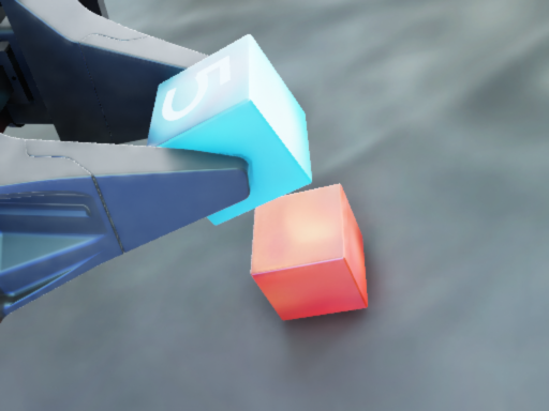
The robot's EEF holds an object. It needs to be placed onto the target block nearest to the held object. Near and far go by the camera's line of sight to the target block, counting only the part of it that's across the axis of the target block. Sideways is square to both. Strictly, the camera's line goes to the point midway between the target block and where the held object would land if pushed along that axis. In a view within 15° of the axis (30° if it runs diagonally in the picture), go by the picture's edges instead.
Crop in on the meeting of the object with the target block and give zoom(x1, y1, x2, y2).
zoom(110, 20, 430, 340)
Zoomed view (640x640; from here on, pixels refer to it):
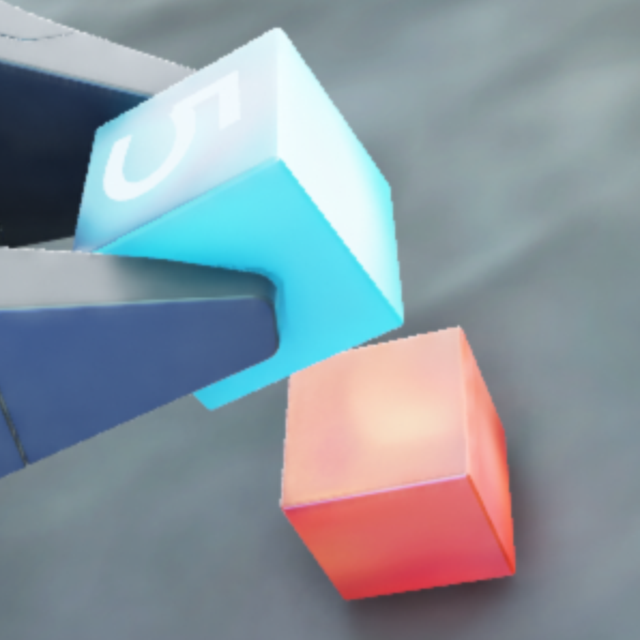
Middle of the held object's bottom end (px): (303, 296)
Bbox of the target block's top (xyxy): [277, 322, 470, 509]
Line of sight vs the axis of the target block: 42°
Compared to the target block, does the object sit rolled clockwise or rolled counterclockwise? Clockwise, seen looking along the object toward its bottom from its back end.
Counterclockwise
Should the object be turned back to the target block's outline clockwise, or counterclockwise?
clockwise
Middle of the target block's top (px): (372, 413)
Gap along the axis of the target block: 30.0 mm
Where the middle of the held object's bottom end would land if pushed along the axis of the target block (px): (371, 422)
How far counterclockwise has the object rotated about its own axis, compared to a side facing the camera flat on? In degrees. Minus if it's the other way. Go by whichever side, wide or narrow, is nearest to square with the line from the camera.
-24
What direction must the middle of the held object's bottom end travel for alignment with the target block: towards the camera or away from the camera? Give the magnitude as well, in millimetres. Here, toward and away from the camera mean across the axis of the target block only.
Away, 1.5 mm
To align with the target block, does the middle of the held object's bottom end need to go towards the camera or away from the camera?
Away
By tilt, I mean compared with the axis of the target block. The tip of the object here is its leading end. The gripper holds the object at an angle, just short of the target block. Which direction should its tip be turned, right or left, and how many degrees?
Left, 9 degrees
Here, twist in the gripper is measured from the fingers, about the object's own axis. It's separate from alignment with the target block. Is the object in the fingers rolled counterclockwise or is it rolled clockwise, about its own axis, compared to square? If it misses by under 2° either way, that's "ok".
Counterclockwise
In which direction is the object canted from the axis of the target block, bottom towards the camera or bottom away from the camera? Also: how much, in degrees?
Towards, 7°
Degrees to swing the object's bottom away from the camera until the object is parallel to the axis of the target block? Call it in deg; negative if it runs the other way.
7
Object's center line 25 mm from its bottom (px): (199, 168)
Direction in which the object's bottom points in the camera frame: [0.51, 0.61, 0.61]
